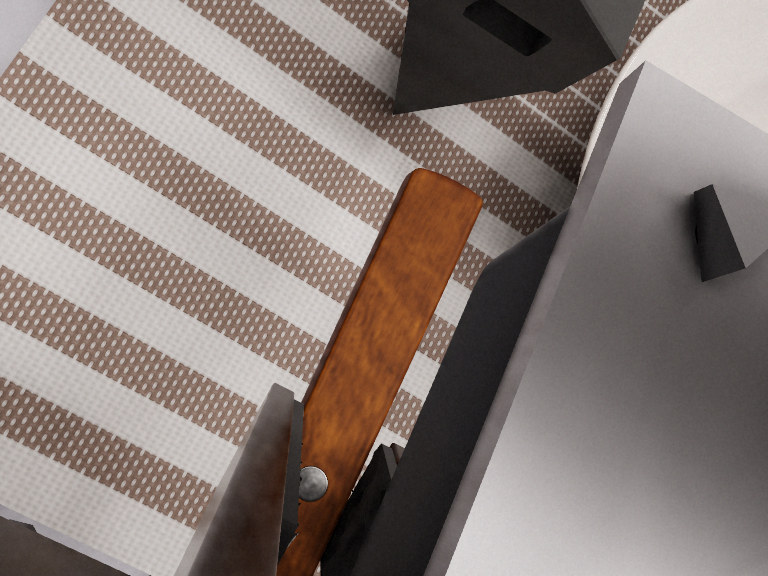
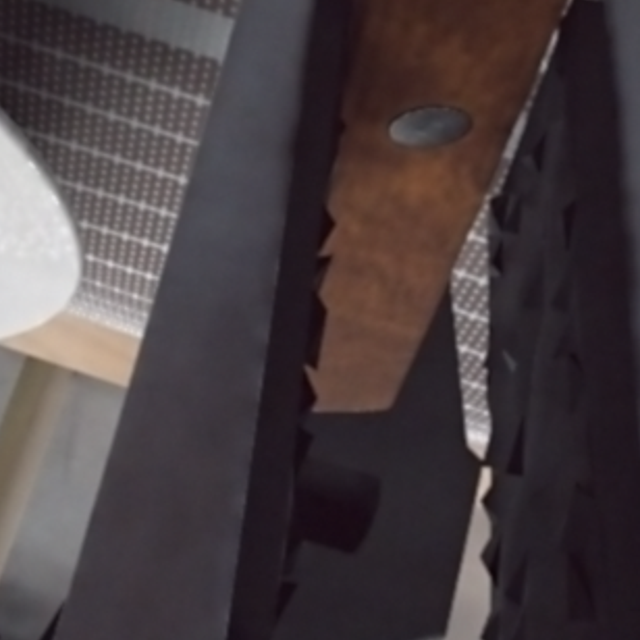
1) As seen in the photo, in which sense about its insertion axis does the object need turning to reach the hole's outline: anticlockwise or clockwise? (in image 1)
clockwise
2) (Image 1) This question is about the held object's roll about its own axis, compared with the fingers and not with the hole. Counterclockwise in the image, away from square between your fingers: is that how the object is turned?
Yes
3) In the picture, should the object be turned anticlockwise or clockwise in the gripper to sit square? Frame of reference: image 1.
clockwise
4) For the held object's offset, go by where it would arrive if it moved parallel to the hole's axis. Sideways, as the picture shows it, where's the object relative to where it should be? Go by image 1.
Too far right
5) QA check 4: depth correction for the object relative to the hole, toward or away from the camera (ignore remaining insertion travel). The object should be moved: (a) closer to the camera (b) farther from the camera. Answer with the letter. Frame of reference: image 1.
a
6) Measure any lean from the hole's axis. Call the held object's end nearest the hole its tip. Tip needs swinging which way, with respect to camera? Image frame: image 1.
Toward the camera.
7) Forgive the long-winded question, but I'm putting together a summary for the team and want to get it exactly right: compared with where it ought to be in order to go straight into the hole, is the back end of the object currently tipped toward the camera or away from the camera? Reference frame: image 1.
Toward
